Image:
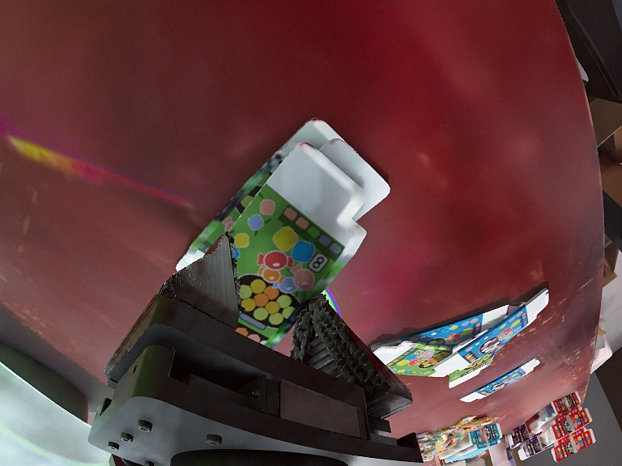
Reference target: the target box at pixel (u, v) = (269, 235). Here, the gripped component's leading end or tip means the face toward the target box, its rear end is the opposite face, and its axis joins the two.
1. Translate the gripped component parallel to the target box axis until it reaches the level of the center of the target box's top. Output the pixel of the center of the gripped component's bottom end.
[267, 243]

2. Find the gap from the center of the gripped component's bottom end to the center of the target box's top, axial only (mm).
27.3 mm

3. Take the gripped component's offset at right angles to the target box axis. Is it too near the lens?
No

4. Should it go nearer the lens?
Yes

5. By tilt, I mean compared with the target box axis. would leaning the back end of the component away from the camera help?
yes

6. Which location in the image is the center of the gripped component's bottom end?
[265, 278]

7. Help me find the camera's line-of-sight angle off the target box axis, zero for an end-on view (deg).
39.5 degrees

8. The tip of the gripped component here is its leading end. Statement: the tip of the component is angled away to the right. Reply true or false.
false

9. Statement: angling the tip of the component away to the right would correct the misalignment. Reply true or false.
true

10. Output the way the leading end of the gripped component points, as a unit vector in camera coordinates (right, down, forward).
[-0.27, -0.32, 0.91]

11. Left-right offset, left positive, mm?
1.1 mm

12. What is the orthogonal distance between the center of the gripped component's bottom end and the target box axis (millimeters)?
6.5 mm
